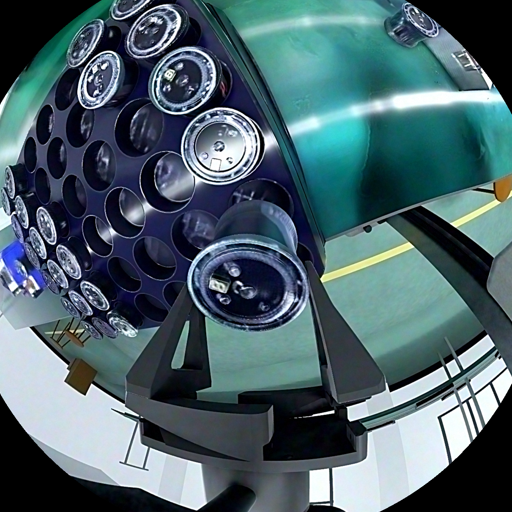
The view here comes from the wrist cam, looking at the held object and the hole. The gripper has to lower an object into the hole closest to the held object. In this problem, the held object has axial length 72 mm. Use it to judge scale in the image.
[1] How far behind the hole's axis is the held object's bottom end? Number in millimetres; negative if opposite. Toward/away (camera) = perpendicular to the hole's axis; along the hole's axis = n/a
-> 5.4

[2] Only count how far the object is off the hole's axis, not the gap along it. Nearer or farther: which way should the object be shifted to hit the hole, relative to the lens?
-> Nearer

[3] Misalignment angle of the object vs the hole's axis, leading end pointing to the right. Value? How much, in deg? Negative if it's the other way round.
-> 1
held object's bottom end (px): (255, 238)
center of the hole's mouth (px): (259, 211)
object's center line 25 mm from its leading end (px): (253, 253)
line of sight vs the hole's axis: 19°
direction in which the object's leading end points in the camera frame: [0.08, -0.50, 0.86]

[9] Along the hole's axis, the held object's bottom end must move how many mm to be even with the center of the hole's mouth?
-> Unclear at this size: roughly 46 to 69 mm. A closer look would help.
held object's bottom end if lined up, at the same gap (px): (257, 232)
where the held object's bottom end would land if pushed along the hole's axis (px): (258, 215)
